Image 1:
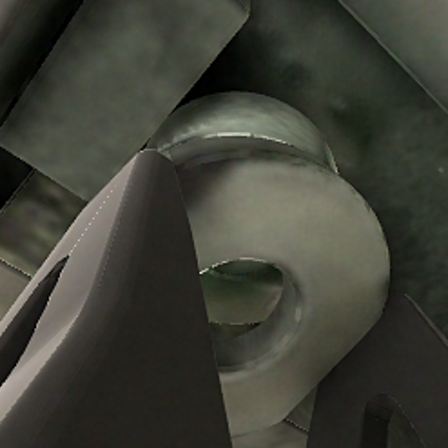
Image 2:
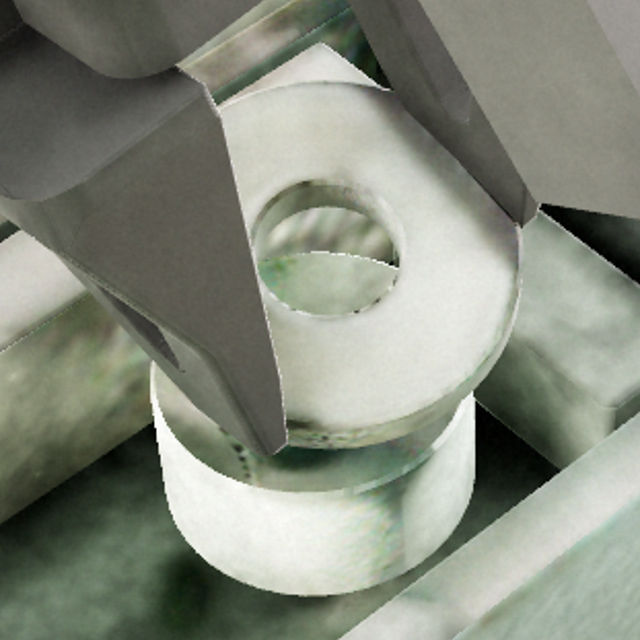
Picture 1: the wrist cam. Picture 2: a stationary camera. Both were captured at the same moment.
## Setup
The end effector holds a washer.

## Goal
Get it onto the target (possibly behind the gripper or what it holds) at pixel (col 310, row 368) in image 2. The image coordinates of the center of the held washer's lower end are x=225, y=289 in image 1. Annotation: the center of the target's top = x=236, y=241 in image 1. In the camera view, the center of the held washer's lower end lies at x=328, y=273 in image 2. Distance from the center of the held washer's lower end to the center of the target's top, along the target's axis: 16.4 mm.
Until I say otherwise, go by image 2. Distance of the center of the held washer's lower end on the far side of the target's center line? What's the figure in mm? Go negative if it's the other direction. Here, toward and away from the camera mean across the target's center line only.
0.6
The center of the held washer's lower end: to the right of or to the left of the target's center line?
right
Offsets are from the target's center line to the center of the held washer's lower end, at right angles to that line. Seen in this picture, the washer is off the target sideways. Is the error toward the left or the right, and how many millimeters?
Toward the right, 3.1 mm
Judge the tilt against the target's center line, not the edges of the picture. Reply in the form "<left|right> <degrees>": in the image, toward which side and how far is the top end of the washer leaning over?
right 2
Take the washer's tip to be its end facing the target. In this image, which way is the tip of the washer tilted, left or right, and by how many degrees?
Left, 2 degrees
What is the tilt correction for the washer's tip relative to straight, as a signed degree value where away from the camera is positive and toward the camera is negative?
-16°
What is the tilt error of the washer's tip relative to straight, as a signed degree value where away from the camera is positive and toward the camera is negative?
+16°
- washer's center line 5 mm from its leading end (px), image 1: x=233, y=309
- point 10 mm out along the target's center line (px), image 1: x=235, y=277
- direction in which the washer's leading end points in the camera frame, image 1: [-0.30, -0.45, 0.84]
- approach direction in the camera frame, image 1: [-0.04, -0.55, 0.84]
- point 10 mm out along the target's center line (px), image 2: x=306, y=314
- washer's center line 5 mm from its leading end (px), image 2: x=328, y=254
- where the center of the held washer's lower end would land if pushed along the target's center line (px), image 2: x=335, y=362
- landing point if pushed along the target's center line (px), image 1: x=229, y=228
